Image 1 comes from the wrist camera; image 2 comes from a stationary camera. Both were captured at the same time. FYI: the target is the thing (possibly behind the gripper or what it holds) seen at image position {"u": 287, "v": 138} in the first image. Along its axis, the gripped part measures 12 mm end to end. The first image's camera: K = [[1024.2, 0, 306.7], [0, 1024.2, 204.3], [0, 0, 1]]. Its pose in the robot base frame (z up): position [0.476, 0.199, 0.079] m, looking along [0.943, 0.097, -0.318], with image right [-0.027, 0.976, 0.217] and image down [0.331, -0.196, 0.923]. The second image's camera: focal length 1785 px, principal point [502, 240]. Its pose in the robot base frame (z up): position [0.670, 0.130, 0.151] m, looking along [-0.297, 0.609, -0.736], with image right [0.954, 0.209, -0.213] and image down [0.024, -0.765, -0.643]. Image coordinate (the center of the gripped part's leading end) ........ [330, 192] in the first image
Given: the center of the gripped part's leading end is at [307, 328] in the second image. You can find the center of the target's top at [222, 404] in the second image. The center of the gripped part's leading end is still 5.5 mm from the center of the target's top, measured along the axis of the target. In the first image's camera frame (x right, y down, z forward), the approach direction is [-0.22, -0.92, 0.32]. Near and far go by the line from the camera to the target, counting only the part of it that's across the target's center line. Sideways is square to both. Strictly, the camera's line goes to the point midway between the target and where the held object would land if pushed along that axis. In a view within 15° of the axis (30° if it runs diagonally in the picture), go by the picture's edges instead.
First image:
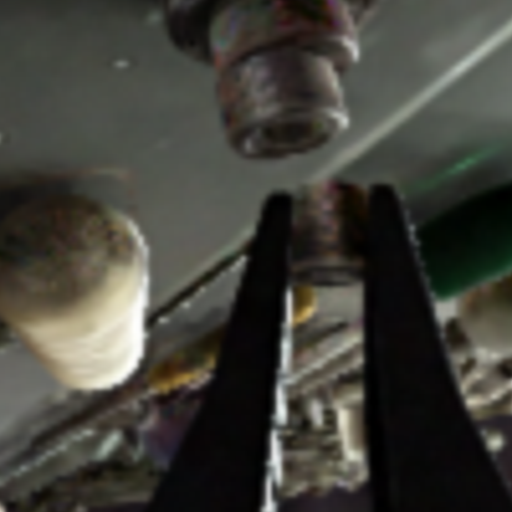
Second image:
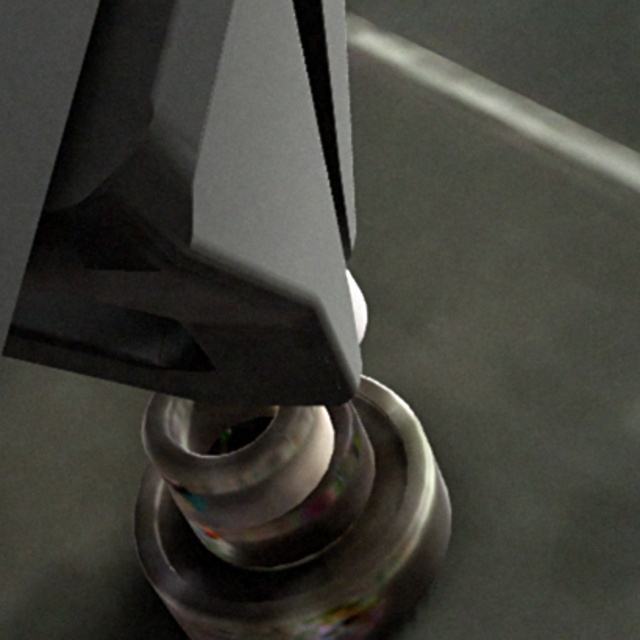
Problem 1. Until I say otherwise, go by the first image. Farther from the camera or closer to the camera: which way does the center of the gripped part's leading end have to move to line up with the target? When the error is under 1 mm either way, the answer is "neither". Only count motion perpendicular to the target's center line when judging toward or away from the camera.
closer
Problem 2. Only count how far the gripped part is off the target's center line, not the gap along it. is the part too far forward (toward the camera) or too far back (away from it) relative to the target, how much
too far back, 9.1 mm
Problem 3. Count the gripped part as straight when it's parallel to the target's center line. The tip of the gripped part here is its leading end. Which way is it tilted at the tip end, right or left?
right
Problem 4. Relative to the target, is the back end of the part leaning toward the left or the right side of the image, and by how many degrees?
Toward the left side, 14 degrees
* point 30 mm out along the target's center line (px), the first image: [340, 362]
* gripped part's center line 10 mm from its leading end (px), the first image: [329, 263]
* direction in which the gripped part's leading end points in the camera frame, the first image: [0.02, -0.95, 0.30]
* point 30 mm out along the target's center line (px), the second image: [95, 183]
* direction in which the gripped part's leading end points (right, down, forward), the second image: [0.22, 0.45, 0.87]
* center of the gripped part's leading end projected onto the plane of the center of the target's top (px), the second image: [325, 365]
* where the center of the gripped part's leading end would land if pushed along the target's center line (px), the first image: [321, 155]
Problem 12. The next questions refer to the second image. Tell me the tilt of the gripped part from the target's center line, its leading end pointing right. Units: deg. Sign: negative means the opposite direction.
7
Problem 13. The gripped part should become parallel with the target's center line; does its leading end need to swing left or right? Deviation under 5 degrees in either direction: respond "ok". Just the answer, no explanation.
left
